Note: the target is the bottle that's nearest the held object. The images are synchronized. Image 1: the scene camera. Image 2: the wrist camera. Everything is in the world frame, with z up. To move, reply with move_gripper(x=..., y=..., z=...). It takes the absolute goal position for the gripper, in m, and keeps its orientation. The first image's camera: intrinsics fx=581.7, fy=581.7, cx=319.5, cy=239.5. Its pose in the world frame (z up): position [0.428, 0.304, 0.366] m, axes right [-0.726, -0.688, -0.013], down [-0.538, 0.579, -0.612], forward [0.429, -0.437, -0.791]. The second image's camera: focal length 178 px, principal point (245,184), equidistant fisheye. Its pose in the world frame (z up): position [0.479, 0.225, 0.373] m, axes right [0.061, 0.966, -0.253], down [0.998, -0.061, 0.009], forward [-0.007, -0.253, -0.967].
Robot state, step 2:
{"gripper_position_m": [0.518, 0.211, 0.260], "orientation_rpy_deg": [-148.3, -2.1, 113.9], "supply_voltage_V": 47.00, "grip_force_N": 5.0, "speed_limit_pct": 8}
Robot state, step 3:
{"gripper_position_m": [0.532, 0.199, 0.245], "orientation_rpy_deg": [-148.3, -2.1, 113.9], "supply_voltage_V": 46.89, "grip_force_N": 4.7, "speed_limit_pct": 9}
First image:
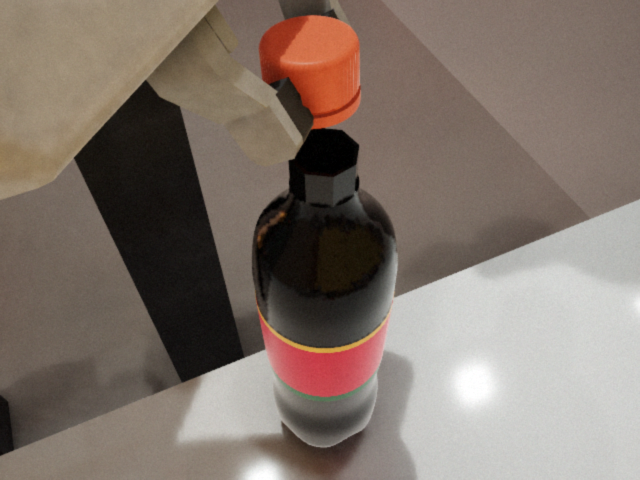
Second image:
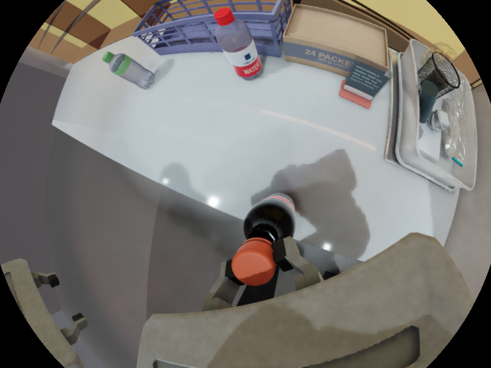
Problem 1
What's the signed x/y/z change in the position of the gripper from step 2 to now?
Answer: [0.014, -0.012, -0.015]
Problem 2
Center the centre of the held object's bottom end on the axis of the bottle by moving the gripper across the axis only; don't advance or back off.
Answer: move_gripper(x=0.528, y=0.198, z=0.245)
